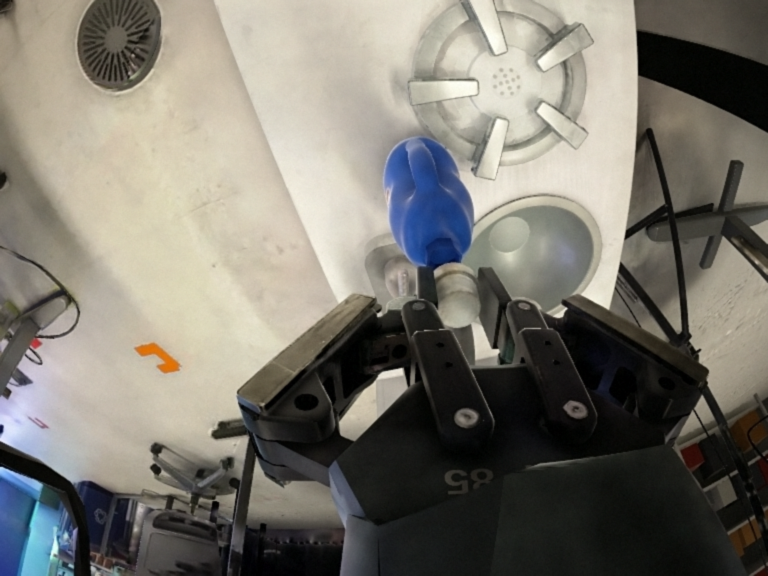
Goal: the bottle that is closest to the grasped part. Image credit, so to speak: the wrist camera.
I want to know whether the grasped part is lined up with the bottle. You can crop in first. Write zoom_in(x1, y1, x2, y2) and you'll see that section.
zoom_in(370, 230, 510, 370)
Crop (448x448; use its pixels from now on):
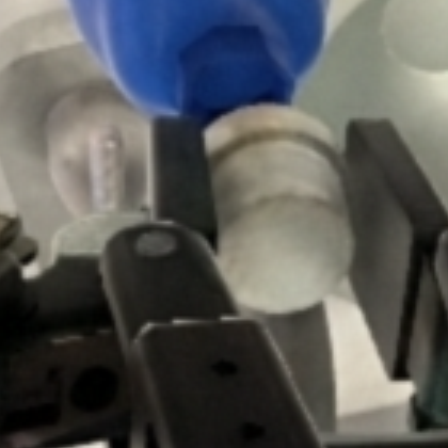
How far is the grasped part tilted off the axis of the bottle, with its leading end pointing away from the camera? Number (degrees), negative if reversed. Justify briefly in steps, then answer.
If it were straight, the grasped part would be seen about 42° from end-on
It's seen about 27° from end-on
Its tail end leans 42 - 27 = 15° closer to the camera, so its leading end points farther from the camera
Final answer: 15
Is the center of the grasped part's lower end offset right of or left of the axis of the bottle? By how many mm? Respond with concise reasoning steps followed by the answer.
Leading end at (263, 177), bottle at (238, 99)
Gap along the axis ≈ 19.5 mm
Pushed straight on, it lands at (241, 100)
Its miss has a component of 2.7 px right
Scale that way ≈ 6.06 px/mm
Offset = 2.7 / 6.06 = 0.4 mm
Final answer: Right, 0.4 mm
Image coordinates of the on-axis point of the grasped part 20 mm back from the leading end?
(281, 242)
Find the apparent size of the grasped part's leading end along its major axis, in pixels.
163 px
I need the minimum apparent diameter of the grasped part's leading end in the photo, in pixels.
144 px
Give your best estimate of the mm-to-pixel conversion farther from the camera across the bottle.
4.8
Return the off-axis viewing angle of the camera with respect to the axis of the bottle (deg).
38°
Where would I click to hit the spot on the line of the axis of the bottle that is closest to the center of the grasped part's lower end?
(260, 176)
